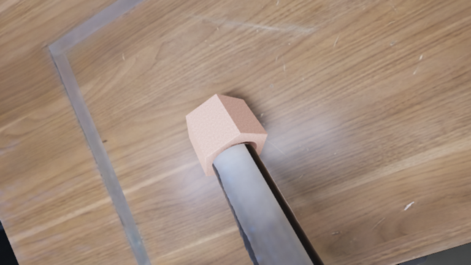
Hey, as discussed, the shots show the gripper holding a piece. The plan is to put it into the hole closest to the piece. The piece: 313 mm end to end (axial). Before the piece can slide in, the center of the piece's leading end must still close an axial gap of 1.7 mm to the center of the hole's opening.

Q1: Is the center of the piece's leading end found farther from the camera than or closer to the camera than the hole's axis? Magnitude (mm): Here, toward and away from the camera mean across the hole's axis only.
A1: Can't tell exactly from this view: somewhere between 9.0 mm closer and 2.0 mm farther. A closer look or another angle would help.
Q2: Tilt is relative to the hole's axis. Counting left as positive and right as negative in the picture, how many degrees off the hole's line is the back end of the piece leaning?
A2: 2°
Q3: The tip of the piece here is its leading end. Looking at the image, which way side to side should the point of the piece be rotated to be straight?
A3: Left
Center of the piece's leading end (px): (233, 156)
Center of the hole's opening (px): (236, 155)
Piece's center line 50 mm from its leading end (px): (256, 201)
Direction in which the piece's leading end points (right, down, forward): [-0.42, -0.75, 0.51]
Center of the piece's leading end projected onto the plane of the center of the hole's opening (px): (232, 155)
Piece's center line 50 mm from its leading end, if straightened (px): (257, 200)
